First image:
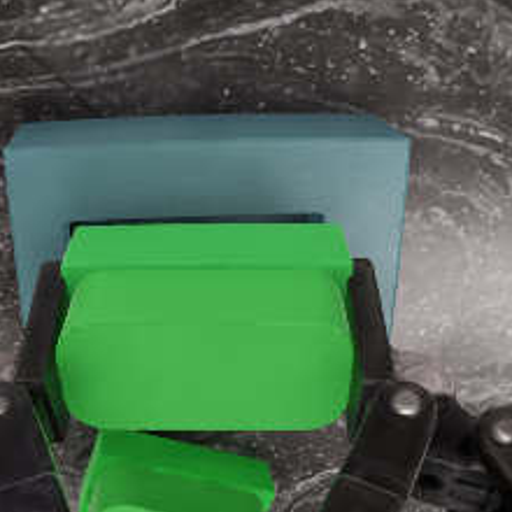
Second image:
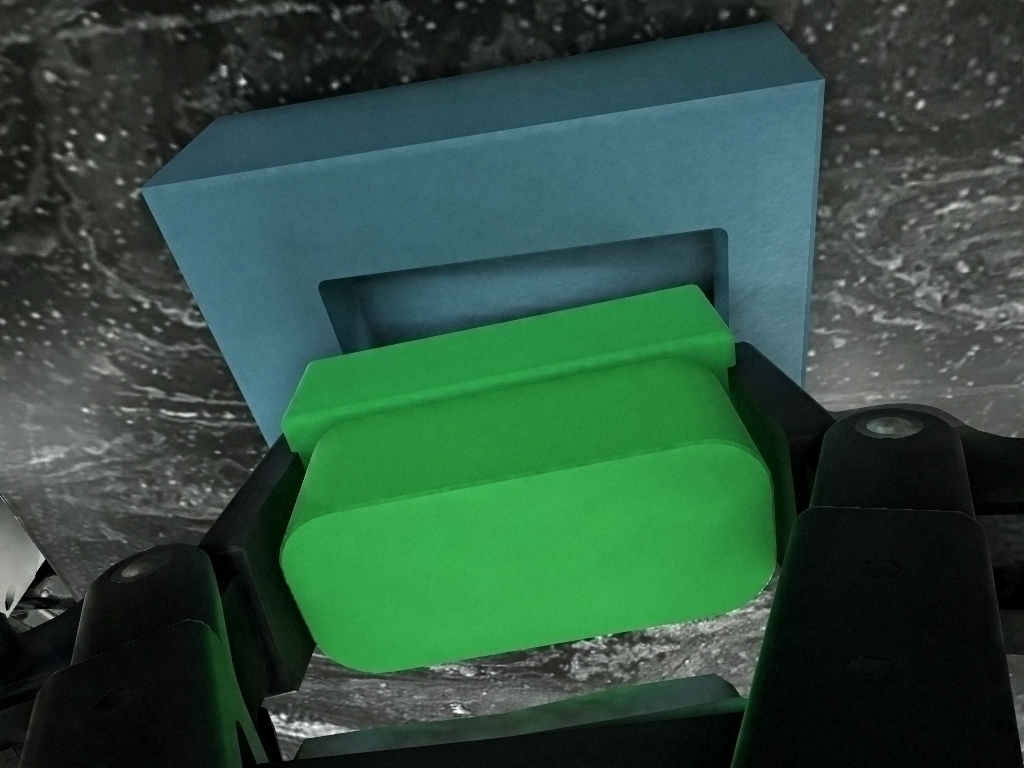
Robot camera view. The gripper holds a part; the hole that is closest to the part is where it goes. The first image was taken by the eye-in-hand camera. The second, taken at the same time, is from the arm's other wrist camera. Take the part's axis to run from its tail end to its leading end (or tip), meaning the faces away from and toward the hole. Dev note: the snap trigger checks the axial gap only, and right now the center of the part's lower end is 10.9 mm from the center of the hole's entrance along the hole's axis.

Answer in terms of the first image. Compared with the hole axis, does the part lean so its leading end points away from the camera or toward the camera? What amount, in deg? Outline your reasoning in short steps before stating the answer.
If it were straight, the part would be seen about 24° from end-on
It's seen about 31° from end-on
Its tail end leans 31 - 24 = 7° away from the camera, so its leading end points toward the camera
Answer: 7° toward

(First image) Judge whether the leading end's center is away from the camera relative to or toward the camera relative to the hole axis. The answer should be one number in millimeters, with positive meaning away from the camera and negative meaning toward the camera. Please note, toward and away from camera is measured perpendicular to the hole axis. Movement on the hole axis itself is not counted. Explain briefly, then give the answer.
The first image: leading end at (209,280), hole at (195,280)
The second image: leading end at (518,406), hole at (530,344)
Let g be the gap along the axis, d the offset away from the first image's camera, and s the offset to the right in the first image
s ≈ 3.2 mm
In the first image it looks 0.7 mm out along the axis: 0.41 g + 0.91 d - 0.02 s = 0.7
In the second image it looks 10.3 mm out along the axis: 0.57 g - 0.75 d + 0.33 s = 10.3
Solving: g = 10.9 mm, d = -4.1 mm
Answer: -4.1

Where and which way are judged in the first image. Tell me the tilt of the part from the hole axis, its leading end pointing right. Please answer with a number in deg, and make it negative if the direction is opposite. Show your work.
Leading end at (209,280)
30 mm back along its center line: (205,354)
If it were straight, that would be at (223,338)
The difference has a component of 20.5 px left
At about 4.79 px/mm, that's 20.5 / 4.79 = 4.3 mm
Its tail end leans asin(4.3 / 30) = 8° that way, so its leading end points right
Answer: 8

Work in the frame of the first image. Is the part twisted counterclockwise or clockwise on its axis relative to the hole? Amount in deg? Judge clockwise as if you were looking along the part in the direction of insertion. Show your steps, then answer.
Across its leading end, its midline runs from (81,281) to (337,279)
Matched to the hole, that would run from (81,278) to (337,282)
So it's rolled about 1° counterclockwise
Answer: 1° counterclockwise
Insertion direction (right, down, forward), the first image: [-0.04, -0.45, 0.89]
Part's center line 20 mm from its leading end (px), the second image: (524,477)
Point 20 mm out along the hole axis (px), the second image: (525,419)
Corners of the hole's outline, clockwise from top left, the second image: (315,281), (728,226), (729,403), (375,438)
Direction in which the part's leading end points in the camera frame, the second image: [-0.03, -0.48, 0.87]
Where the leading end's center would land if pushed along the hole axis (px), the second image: (521,367)
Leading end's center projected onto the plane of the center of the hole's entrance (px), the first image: (204,263)

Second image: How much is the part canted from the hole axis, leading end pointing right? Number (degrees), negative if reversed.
-5
